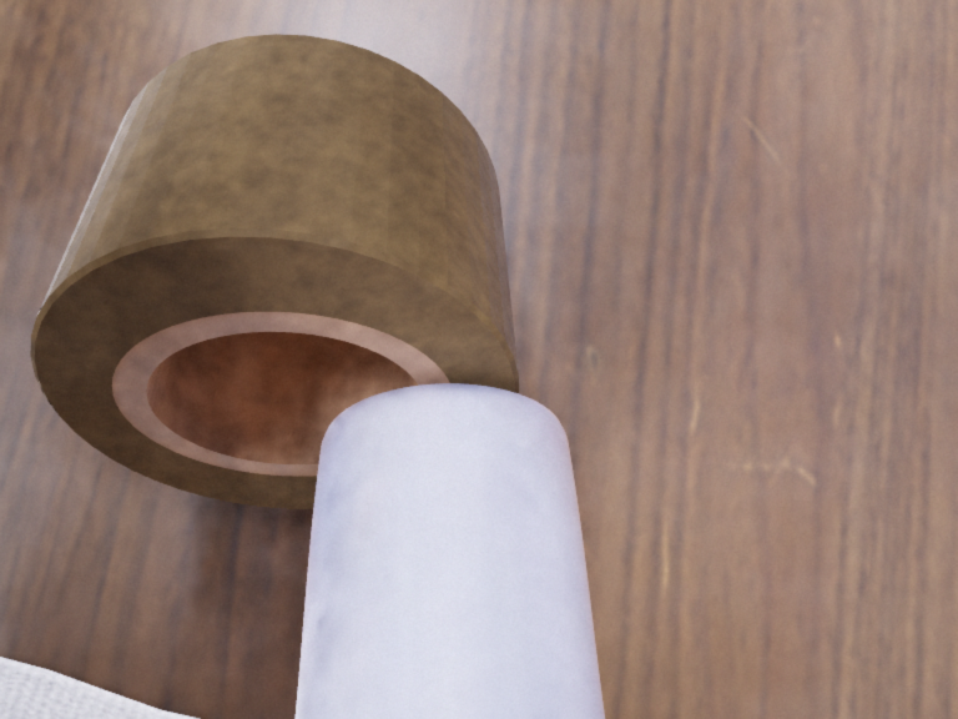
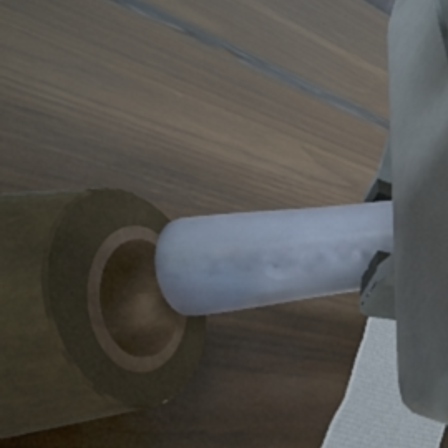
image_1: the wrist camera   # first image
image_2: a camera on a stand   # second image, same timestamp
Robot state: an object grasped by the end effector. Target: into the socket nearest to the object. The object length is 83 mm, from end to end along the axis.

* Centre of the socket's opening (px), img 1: (289, 406)
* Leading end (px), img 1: (445, 441)
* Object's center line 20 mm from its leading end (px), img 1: (448, 574)
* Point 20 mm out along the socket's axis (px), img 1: (270, 548)
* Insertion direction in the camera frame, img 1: [-0.05, -0.79, 0.61]
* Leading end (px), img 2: (185, 267)
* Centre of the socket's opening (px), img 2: (145, 297)
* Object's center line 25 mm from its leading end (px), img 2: (279, 256)
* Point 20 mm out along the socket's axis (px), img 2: (235, 284)
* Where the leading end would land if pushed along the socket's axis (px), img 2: (183, 267)
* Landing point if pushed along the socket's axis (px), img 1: (445, 438)
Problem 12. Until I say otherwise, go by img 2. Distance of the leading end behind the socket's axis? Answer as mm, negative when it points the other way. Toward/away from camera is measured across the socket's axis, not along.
21.4
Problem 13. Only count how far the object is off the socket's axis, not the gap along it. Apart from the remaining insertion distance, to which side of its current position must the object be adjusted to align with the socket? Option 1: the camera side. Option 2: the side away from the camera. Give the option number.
1
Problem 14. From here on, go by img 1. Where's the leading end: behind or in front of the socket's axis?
Behind
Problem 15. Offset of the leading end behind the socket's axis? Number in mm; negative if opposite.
6.7
